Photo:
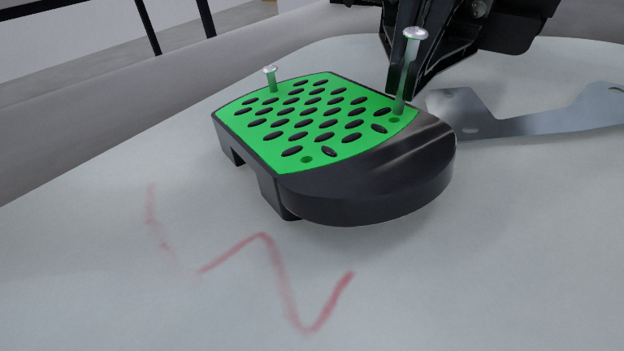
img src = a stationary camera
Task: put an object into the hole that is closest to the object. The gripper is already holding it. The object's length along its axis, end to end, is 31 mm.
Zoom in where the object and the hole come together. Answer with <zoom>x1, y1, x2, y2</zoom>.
<zoom>320, 20, 450, 150</zoom>
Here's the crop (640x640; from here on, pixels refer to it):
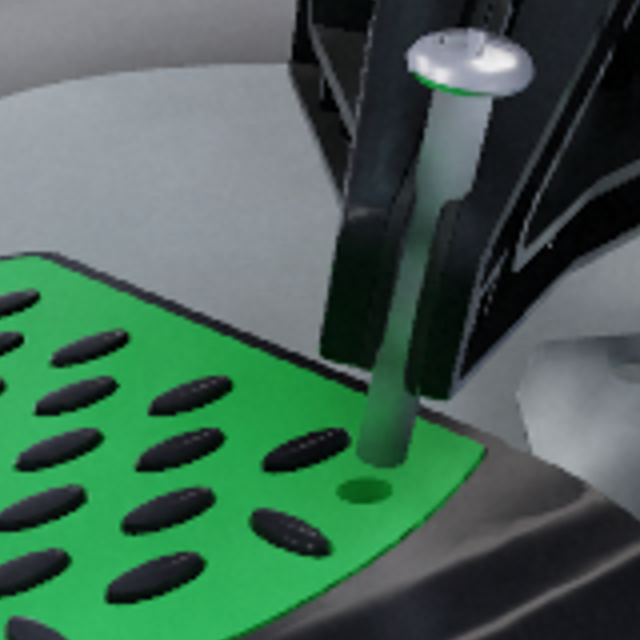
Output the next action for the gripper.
Tilt the object's upper end 11° left and 7° to the far side, pivoting on its lower end. Shift the object 1 mm left and 1 mm to the far side. Then push it straight in.
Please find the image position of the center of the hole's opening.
(364, 490)
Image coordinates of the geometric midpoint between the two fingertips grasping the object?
(417, 287)
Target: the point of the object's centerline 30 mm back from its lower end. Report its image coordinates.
(472, 56)
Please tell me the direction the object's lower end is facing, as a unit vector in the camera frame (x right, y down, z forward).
[-0.04, 0.72, 0.69]
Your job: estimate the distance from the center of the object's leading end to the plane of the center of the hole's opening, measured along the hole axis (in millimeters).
4 mm
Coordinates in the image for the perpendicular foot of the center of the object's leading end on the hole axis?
(363, 448)
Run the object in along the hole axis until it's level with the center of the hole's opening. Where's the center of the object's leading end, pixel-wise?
(381, 497)
